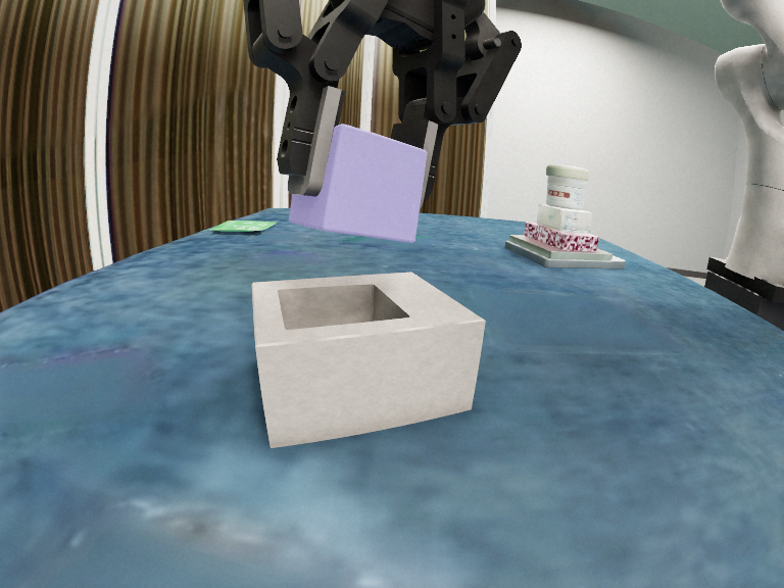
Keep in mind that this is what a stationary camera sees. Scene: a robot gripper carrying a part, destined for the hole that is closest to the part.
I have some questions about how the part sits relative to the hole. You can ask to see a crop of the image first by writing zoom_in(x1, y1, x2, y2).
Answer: zoom_in(270, 80, 560, 370)
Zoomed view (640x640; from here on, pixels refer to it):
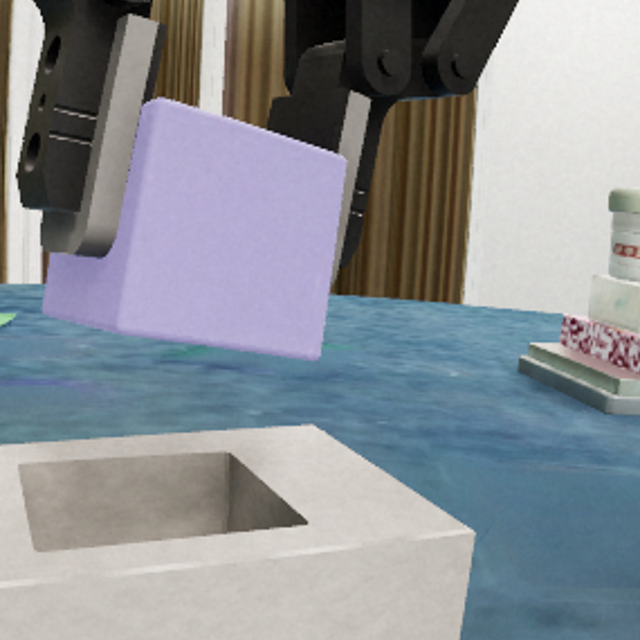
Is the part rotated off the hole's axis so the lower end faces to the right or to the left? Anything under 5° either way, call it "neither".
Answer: left
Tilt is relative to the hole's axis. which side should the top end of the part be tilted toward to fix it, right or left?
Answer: left
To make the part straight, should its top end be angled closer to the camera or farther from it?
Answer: It should be angled closer to the camera.
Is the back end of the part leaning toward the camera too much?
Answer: No
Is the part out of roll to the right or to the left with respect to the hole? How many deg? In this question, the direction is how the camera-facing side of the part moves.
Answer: right, 14°
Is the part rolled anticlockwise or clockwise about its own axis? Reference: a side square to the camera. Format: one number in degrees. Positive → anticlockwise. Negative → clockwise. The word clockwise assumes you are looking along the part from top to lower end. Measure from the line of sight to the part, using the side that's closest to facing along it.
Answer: 29
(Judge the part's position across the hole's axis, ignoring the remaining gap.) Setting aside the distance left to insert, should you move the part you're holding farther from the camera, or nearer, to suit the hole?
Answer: Nearer
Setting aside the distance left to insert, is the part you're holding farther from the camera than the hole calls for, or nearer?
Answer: Farther
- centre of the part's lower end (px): (172, 336)
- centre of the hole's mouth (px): (147, 491)
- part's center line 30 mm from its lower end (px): (202, 167)
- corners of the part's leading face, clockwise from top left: (36, 314), (211, 337), (321, 362), (118, 334)
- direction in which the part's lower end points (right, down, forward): [-0.17, 0.97, 0.18]
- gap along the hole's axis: 25.7 mm
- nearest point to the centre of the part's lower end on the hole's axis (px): (147, 344)
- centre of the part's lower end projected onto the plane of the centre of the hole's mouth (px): (171, 476)
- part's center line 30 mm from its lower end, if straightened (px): (177, 162)
